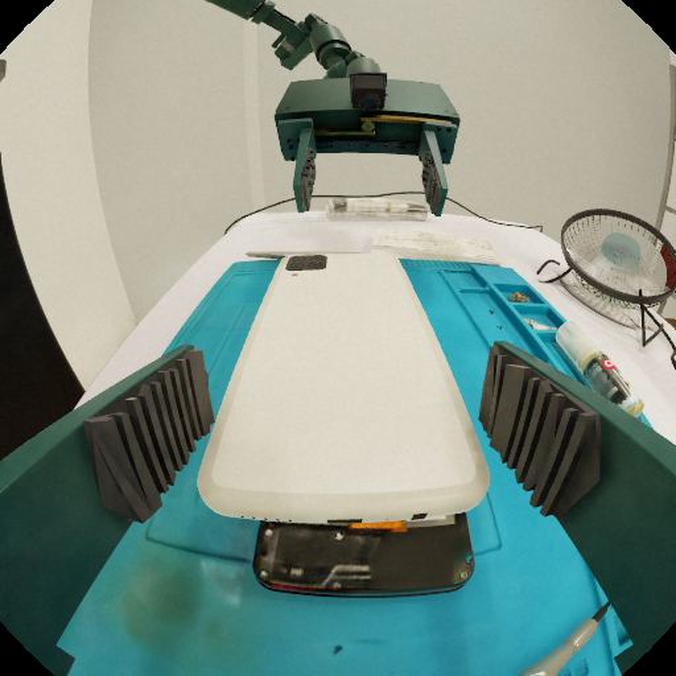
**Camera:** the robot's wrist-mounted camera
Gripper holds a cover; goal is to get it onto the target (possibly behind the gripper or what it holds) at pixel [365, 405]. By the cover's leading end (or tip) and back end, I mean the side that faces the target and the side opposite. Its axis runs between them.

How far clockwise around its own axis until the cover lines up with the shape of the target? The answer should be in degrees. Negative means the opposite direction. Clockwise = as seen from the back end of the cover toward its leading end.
+3
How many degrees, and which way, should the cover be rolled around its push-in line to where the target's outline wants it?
3° clockwise.
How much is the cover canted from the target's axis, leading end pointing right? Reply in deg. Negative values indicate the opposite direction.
0
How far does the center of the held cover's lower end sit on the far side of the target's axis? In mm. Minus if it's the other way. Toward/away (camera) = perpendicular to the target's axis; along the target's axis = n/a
+16
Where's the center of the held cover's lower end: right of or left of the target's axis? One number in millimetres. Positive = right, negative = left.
-12
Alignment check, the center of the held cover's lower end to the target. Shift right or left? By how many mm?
12 mm right
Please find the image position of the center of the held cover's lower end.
(341, 332)
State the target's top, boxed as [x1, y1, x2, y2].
[246, 312, 479, 582]
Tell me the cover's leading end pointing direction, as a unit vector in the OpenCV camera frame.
[0.01, 0.82, 0.58]
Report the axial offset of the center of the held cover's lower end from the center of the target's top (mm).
29
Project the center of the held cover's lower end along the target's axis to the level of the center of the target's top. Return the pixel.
(341, 381)
